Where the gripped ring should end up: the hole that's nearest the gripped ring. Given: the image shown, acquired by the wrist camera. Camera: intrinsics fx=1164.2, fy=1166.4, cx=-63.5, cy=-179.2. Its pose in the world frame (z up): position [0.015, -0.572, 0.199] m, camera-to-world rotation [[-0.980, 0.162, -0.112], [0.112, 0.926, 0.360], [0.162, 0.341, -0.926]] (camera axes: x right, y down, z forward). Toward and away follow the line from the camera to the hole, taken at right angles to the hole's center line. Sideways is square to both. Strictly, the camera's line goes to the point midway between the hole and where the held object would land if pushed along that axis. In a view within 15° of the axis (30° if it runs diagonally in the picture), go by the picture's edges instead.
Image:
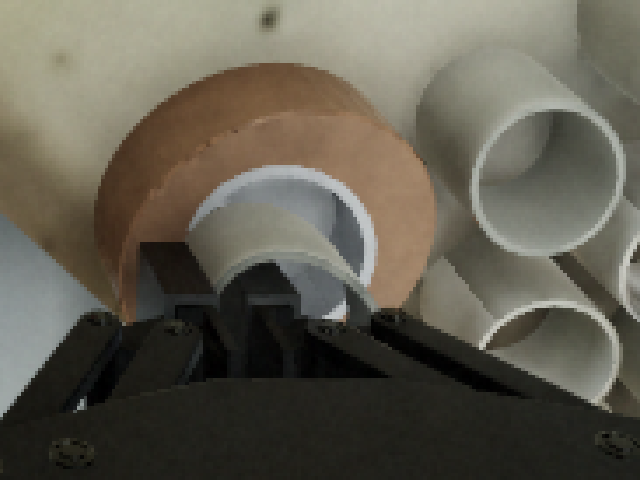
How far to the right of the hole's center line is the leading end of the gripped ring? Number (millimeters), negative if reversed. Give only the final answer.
-5.7
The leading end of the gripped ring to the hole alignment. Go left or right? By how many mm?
right, 5.7 mm
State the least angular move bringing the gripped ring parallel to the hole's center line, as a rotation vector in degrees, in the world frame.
[-16, -6, 0]
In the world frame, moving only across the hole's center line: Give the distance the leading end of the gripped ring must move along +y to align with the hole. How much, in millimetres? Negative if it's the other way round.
-2.2
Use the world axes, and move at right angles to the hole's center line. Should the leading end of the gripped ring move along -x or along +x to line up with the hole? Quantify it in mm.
-x, 5.2 mm
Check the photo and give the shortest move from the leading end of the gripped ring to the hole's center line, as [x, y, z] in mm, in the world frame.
[-5.2, -2.2, 0.0]
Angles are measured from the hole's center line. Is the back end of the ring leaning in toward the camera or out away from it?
toward
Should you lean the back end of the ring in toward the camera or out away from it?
away
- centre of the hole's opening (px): (281, 255)
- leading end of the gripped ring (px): (265, 293)
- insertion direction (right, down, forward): [-0.16, -0.34, 0.93]
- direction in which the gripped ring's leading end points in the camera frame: [-0.02, -0.09, 1.00]
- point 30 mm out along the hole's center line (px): (370, 395)
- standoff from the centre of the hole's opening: 5.1 mm
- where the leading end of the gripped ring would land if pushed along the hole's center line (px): (252, 272)
